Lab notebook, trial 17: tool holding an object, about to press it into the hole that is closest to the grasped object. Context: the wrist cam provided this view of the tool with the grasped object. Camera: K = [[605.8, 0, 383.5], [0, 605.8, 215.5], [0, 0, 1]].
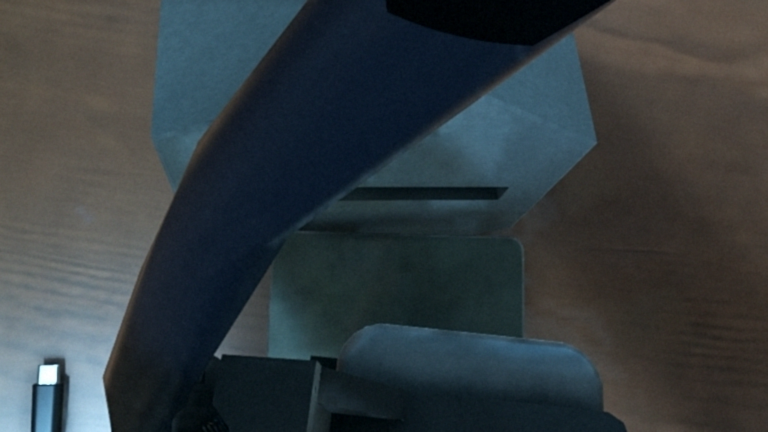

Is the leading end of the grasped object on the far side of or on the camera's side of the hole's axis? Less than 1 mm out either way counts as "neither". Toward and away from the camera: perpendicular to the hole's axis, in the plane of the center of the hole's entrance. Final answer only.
far side
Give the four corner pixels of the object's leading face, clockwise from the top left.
[277, 229], [519, 236], [514, 239], [282, 233]
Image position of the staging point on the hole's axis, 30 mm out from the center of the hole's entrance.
[377, 298]
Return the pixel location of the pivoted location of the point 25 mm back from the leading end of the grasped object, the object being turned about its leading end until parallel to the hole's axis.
[404, 313]
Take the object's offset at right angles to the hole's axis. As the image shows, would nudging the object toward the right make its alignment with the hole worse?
Yes
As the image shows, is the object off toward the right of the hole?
Yes
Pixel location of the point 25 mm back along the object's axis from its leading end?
[396, 314]
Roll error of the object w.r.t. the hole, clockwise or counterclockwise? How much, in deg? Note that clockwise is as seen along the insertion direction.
counterclockwise, 10°
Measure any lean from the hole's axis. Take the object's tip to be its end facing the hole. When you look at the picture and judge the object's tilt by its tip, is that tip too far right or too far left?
The tip is too far right.
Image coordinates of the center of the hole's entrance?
[370, 193]
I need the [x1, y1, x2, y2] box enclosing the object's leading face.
[277, 229, 519, 239]
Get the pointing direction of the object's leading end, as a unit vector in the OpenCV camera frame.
[0.03, -0.99, 0.16]
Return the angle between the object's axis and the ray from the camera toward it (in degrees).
83°
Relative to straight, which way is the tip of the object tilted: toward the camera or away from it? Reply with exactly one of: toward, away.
toward
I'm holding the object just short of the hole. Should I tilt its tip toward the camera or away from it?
Away from the camera.
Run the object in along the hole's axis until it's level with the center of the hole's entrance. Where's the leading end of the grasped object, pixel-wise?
[397, 221]
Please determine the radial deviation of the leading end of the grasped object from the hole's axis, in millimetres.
25 mm
